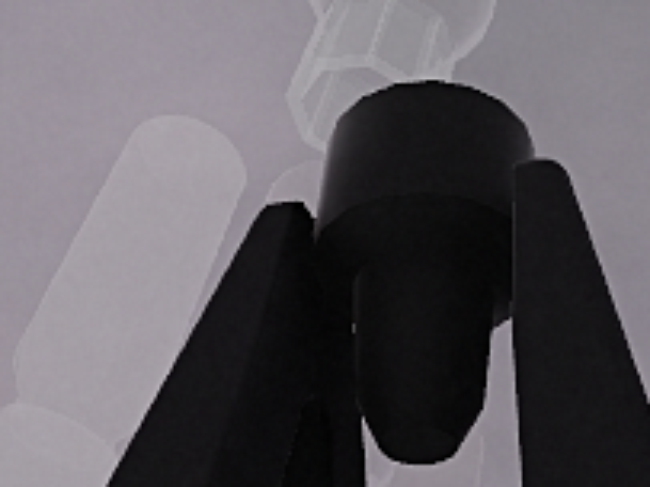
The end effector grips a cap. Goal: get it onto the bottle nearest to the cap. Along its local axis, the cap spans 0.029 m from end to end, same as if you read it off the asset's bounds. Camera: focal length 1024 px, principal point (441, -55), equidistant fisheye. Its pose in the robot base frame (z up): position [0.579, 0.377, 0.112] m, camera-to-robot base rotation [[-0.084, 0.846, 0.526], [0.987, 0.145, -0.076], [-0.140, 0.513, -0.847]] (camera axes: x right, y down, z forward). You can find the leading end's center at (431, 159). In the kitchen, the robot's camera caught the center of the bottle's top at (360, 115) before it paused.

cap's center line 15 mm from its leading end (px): (422, 291)
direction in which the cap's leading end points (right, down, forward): [0.04, -0.53, 0.85]
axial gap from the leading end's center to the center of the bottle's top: 3 mm
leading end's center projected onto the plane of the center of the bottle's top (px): (435, 140)
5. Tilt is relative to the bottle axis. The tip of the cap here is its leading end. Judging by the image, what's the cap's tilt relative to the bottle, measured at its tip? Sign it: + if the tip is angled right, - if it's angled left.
-6°
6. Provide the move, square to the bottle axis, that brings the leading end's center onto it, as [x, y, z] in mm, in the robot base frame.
[-1.5, -6.9, 0.0]
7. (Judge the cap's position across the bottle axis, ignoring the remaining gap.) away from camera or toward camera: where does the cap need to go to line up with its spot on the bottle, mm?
toward camera, 1 mm
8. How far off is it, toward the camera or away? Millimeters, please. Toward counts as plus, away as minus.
-1 mm
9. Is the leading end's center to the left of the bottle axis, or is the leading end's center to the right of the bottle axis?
right
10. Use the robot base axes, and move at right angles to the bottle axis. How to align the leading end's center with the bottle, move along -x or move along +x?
-x
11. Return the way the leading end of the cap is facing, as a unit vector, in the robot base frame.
[0.00, -0.10, -0.99]
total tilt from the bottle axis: 6 degrees
